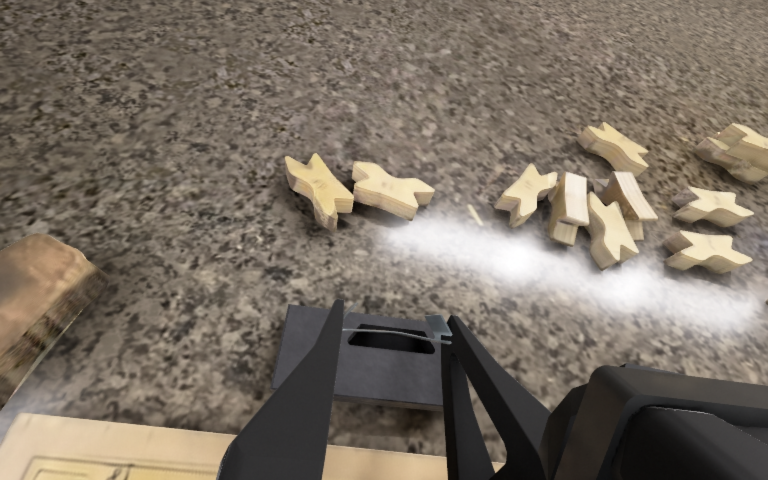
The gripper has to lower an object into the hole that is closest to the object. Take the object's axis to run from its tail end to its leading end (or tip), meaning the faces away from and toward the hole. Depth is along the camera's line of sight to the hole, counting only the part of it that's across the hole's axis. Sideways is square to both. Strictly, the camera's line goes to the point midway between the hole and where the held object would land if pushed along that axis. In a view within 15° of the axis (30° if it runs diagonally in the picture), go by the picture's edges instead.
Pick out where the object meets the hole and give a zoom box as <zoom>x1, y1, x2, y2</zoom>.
<zoom>280, 210, 510, 440</zoom>
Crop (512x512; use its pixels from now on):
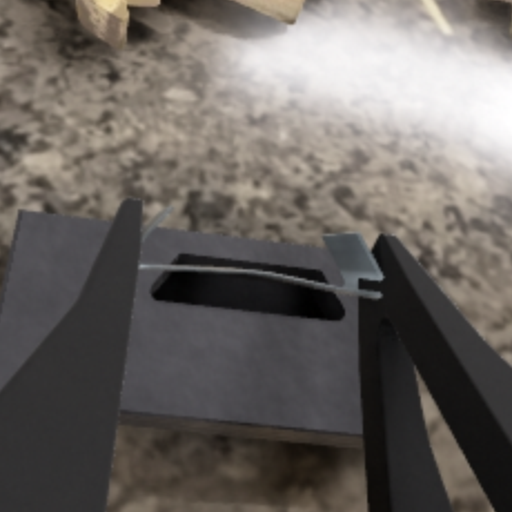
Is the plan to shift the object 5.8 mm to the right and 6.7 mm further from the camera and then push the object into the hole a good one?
No. Tilt the object's tail end 10° to the left and 15° further from the camera, pivoting on its leading end. Then make that move, and push it straight in.
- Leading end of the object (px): [239, 251]
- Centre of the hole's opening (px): [249, 286]
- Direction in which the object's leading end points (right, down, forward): [-0.18, 0.22, 0.96]
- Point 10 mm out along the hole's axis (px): [257, 273]
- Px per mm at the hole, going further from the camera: 4.0
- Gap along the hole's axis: 33.5 mm
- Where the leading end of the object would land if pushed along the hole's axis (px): [215, 296]
